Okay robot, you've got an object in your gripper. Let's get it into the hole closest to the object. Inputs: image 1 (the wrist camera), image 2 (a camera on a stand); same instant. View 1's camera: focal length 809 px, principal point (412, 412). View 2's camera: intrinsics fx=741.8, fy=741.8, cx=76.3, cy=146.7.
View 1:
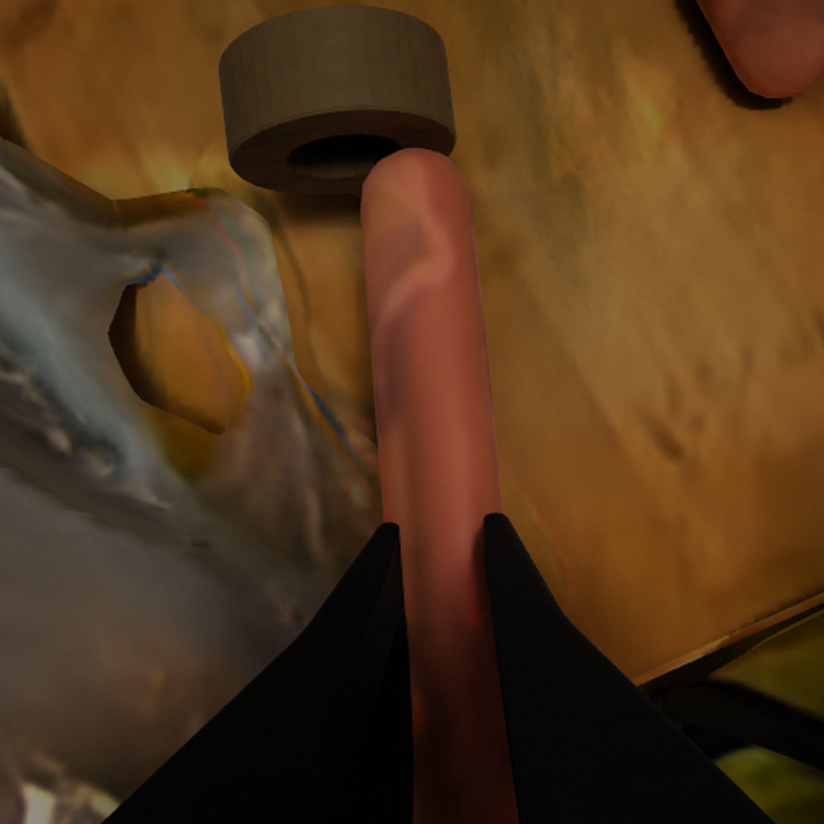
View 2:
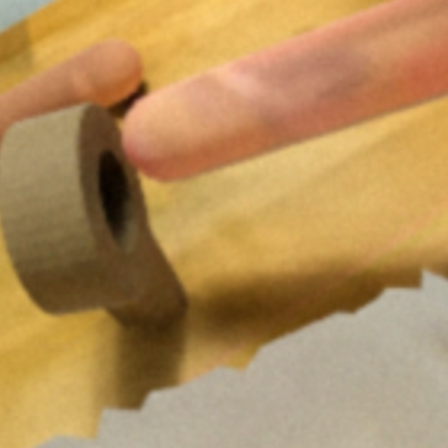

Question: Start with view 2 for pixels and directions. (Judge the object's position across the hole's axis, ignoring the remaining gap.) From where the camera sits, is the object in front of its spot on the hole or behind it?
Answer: behind

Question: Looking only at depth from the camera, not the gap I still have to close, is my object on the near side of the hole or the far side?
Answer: It's on the far side.

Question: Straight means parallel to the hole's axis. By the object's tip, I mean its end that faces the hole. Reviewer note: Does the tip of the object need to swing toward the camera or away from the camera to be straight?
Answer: The tip needs to swing 6° toward the camera.

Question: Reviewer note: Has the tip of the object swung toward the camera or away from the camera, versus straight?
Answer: The tip has swung 6° away from the camera.

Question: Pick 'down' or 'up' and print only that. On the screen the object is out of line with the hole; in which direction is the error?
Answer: up

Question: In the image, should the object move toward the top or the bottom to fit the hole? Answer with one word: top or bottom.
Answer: bottom

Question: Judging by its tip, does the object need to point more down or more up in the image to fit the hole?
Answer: up

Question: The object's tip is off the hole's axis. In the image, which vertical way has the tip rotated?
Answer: Down

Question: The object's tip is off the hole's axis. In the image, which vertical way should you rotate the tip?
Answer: Up
